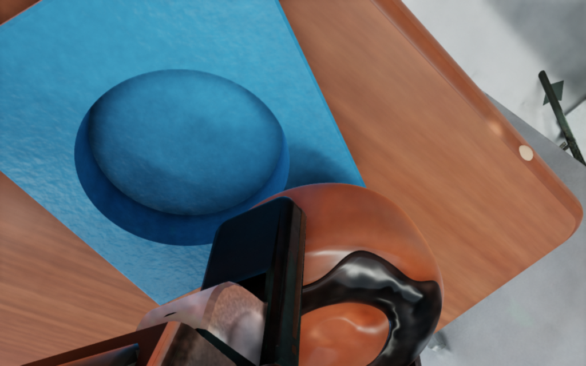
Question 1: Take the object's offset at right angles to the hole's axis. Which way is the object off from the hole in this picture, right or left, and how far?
Right, 33.4 mm
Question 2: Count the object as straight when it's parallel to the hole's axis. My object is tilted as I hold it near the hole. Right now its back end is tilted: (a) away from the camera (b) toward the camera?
b
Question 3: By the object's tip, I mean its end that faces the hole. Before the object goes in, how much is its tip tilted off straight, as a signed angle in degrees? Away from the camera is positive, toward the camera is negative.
+2°
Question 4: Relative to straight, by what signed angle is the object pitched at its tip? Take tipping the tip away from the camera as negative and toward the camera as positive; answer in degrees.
-2°
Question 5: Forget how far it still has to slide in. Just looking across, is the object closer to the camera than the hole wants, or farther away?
farther away
